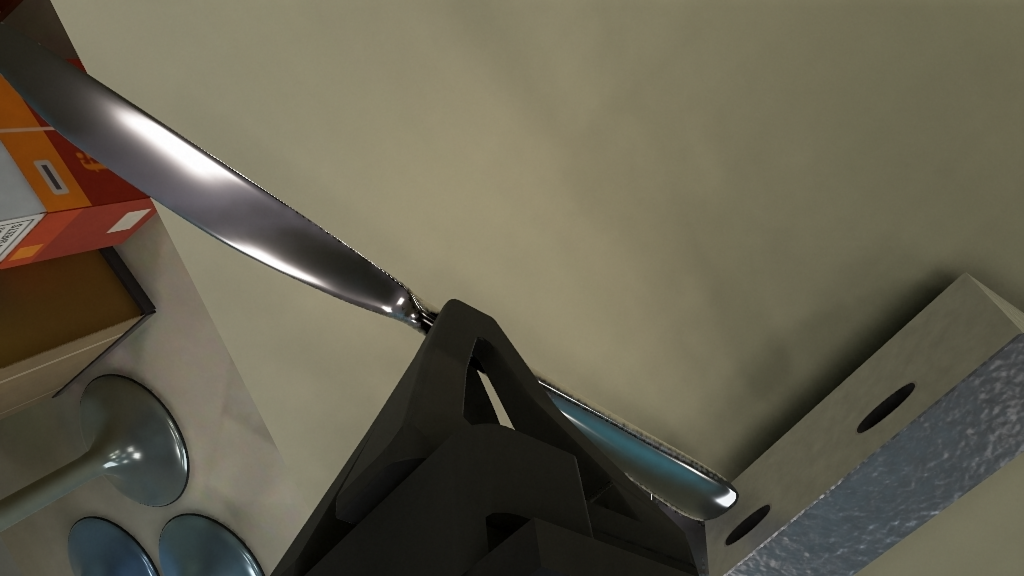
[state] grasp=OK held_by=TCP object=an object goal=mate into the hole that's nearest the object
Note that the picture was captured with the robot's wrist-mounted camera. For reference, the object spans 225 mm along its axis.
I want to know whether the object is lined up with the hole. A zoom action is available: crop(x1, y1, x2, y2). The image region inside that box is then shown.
crop(530, 256, 850, 576)
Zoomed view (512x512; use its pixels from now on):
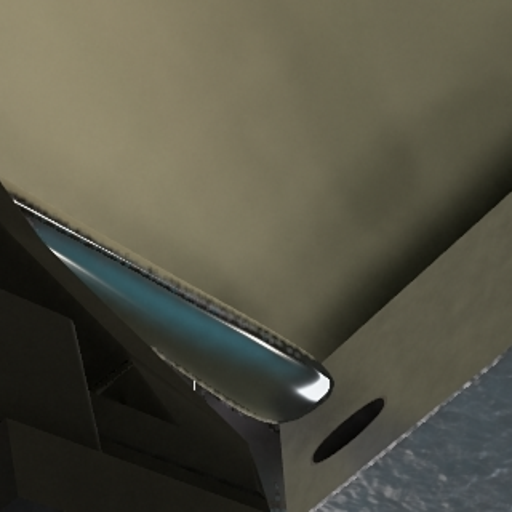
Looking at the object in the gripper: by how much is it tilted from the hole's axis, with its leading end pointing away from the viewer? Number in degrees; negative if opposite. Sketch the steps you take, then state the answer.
If it were straight, the object would be seen about 62° from end-on
It's seen about 50° from end-on
Its back end leans 62 - 50 = 12° toward the viewer, so its leading end points away from the viewer
Answer: 12
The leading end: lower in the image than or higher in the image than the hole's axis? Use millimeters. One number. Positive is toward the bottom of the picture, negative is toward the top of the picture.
-0.2
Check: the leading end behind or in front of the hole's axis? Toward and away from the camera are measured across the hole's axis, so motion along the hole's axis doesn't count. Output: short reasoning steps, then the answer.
Leading end at (312, 407), hole at (347, 431)
Gap along the axis ≈ 5.3 mm
Pushed straight in, it lands at (334, 421)
Its miss has a component of 16.0 px away from the viewer
Scale that way ≈ 2.88 px/mm
Offset = 16.0 / 2.88 = 5.6 mm
Answer: behind
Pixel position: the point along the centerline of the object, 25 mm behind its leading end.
(217, 346)
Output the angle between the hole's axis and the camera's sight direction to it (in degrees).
60
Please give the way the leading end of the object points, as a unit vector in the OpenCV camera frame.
[0.79, 0.54, 0.30]
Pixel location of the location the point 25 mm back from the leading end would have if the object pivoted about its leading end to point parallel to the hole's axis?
(204, 338)
